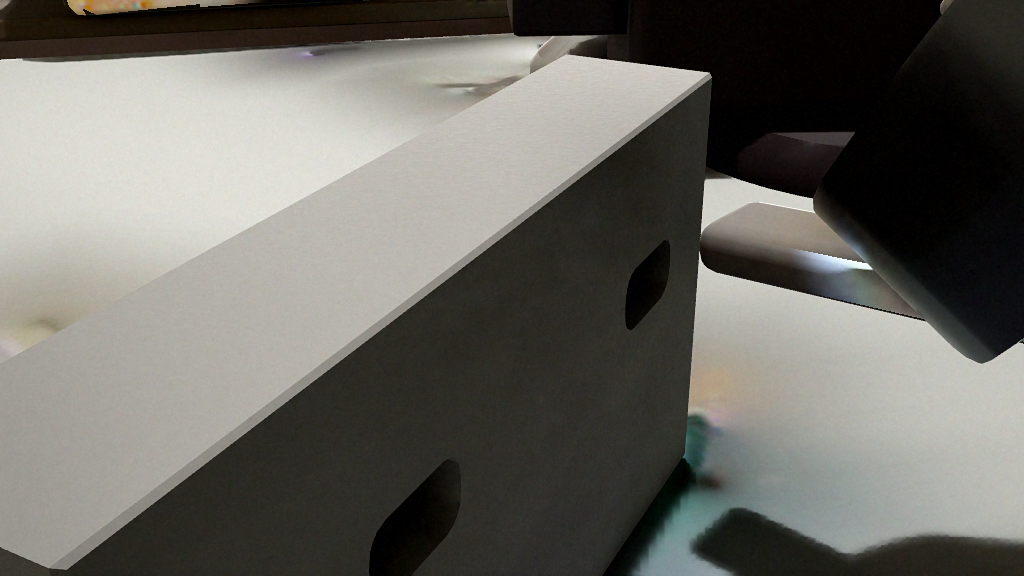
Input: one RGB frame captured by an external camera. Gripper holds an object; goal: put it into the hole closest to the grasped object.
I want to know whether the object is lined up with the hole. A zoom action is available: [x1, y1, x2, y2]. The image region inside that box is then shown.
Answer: [570, 40, 960, 430]
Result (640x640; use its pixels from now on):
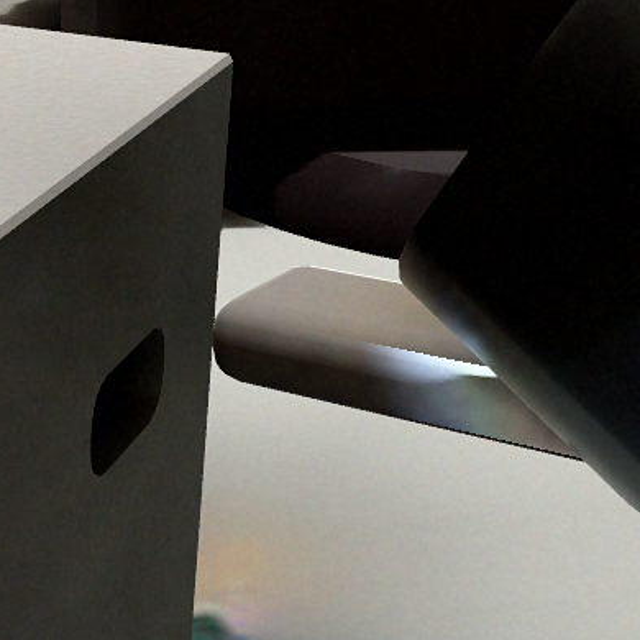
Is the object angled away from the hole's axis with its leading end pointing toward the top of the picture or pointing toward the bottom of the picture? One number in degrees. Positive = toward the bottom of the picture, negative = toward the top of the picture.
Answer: -1
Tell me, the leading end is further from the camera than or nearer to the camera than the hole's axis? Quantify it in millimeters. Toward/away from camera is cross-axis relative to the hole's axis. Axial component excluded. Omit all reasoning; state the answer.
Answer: further, 6.6 mm
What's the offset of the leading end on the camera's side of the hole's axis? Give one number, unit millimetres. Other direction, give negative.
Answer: -6.6
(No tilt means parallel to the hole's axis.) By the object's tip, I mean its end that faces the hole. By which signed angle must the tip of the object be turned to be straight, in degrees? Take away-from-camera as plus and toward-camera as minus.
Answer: -14°
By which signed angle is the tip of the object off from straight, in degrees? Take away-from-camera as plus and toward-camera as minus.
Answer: +14°
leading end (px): (246, 316)
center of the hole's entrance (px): (128, 400)
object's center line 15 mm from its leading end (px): (398, 347)
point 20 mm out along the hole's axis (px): (349, 448)
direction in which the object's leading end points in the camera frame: [-0.75, -0.21, 0.63]
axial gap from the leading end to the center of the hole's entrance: 7.1 mm
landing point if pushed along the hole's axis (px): (172, 302)
